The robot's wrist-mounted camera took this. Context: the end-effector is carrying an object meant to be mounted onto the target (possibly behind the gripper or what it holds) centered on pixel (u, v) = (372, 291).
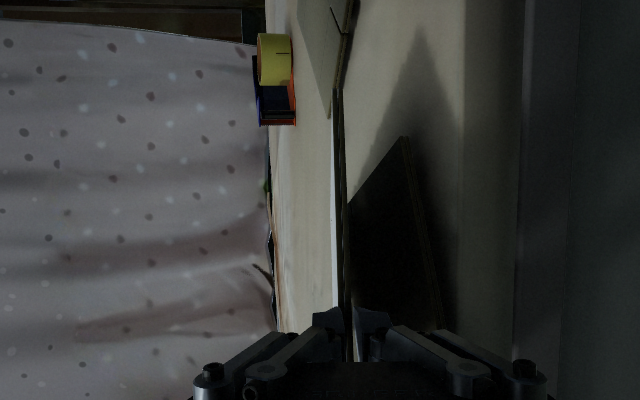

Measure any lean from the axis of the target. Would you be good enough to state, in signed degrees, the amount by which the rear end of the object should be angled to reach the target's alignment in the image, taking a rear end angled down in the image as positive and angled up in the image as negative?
+4.6°
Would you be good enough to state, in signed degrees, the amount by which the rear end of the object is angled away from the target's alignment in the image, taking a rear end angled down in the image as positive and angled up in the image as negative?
-4.6°
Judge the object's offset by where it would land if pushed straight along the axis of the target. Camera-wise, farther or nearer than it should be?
Nearer
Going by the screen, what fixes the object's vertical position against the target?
Bring it lower
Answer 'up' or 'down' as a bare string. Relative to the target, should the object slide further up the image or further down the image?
down
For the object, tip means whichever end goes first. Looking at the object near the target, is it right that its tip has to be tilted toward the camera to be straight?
No
